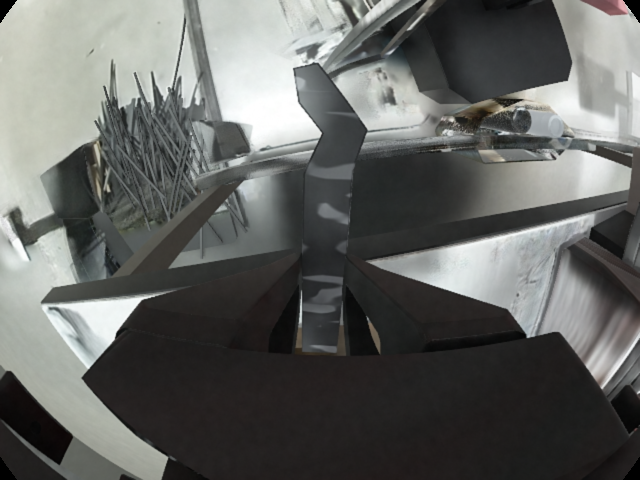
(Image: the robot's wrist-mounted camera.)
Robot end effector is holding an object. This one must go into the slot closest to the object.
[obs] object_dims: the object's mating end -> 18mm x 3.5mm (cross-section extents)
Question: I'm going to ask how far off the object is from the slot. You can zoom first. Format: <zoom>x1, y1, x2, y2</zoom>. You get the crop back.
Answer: <zoom>260, 250, 400, 390</zoom>
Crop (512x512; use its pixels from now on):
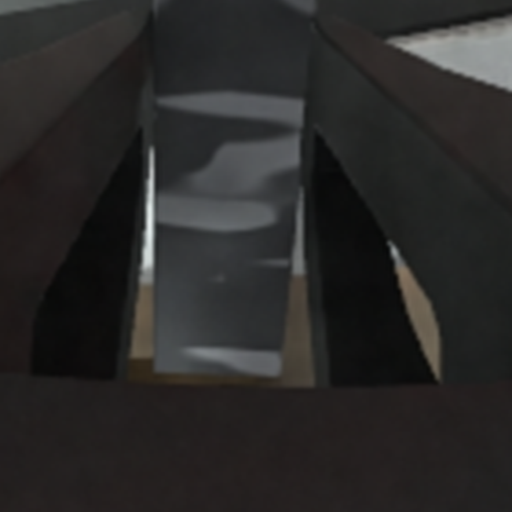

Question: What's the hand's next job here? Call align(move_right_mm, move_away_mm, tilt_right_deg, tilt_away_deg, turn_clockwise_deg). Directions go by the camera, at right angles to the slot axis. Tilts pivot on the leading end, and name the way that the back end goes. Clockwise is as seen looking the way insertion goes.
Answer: align(-4.2, 0.6, -5, 1, -3)

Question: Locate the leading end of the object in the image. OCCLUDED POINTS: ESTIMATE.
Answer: (217, 367)

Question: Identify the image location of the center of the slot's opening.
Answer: (187, 370)

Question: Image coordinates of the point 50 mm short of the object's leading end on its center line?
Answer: (231, 79)

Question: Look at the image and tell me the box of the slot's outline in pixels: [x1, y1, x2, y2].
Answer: [116, 351, 259, 388]

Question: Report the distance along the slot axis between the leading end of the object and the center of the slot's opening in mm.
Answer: 0.7 mm

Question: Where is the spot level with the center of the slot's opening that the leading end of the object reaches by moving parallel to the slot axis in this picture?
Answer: (217, 371)

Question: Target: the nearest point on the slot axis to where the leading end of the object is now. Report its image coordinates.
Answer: (187, 367)
